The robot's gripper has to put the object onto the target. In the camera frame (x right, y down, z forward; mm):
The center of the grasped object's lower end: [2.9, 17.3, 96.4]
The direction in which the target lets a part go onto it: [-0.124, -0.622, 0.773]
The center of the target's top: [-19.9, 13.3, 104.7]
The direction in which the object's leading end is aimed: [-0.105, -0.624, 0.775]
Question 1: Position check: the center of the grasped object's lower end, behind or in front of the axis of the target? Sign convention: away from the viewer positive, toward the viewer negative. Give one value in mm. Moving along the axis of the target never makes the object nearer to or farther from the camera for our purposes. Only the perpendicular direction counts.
-2.1
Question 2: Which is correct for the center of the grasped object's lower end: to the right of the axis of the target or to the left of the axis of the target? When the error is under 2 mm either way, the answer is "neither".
right
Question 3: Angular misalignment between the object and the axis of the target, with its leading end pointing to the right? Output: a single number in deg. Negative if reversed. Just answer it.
1.1
